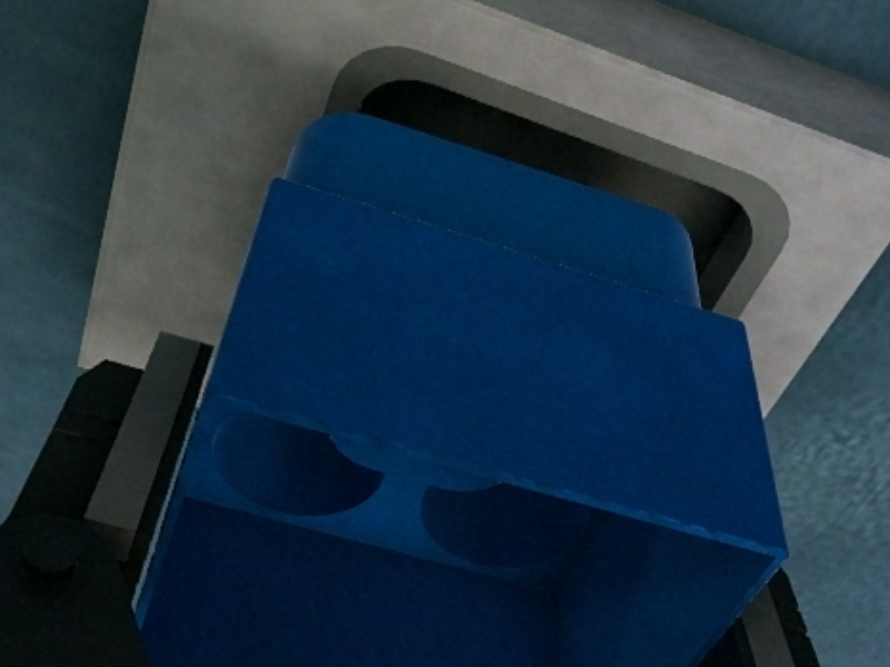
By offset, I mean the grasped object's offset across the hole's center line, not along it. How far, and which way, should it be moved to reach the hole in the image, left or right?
7.8 mm right
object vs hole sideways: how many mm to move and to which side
7.8 mm, right
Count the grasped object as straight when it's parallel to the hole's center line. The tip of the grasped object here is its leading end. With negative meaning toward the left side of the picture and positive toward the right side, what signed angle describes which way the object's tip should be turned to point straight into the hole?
+5°
